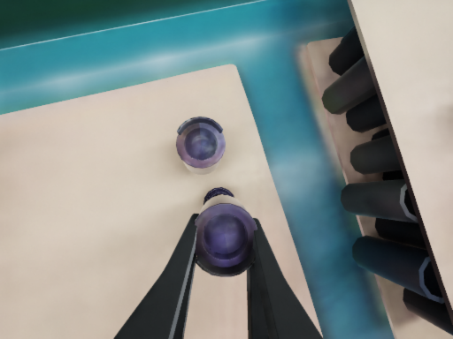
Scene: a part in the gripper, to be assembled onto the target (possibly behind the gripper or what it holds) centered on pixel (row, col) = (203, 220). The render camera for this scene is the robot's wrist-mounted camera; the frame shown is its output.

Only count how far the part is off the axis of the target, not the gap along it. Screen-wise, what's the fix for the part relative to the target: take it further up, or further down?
Take it further up on the screen.
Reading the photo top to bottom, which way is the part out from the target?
Toward the bottom
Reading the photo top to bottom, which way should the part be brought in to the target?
Toward the top
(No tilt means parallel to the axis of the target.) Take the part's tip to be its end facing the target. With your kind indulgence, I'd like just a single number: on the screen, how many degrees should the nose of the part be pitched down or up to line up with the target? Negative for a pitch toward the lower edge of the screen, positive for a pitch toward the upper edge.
-5°
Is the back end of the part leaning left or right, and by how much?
Left, 4°
